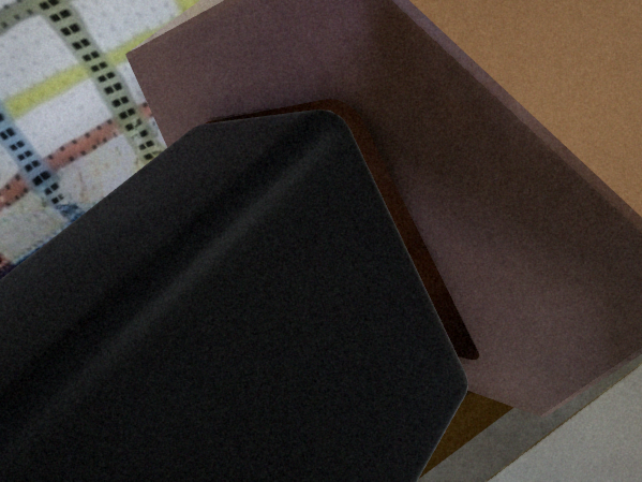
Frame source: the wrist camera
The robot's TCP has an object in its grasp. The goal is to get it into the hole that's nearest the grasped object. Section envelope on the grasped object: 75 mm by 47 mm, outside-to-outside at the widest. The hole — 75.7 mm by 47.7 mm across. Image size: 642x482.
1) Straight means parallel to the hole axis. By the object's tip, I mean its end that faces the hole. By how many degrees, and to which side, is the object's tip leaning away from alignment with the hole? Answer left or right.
4.1 degrees, right

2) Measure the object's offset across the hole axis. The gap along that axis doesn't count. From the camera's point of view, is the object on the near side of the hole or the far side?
The near side.
